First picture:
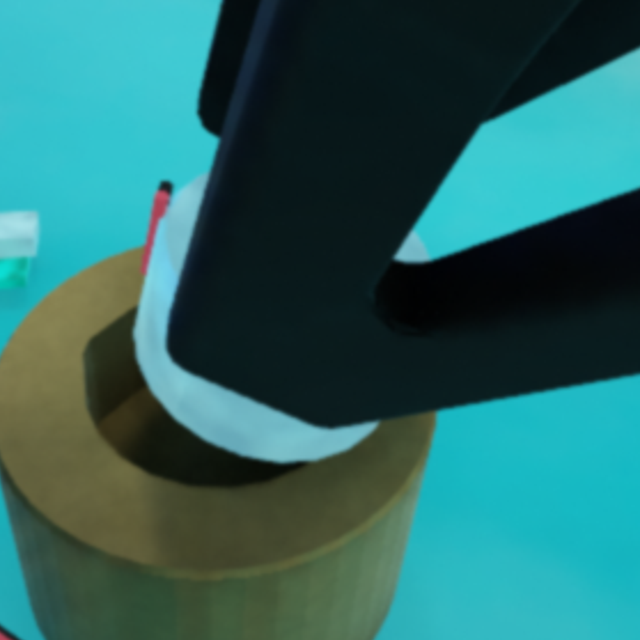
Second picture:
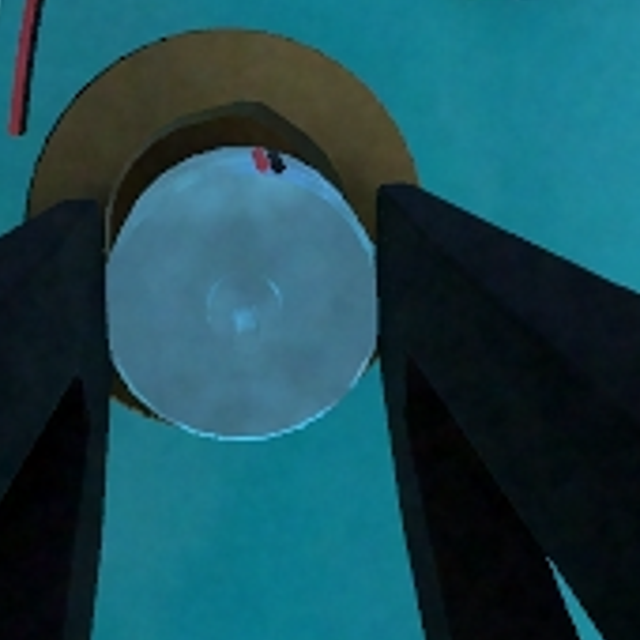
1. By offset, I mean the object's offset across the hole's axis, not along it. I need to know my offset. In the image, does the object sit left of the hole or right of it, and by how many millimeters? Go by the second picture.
Right of it, 0.7 mm
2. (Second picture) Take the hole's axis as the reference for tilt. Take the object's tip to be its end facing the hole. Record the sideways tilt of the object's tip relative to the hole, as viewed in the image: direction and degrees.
Right, 4°
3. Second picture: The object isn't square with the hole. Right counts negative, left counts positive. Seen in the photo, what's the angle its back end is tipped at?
4°
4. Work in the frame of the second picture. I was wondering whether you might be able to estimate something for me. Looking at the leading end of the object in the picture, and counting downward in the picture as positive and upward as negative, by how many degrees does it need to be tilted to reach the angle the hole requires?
+12°
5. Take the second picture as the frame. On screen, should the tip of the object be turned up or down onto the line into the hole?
down
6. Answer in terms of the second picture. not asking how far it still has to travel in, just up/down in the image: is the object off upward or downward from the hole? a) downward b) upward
a
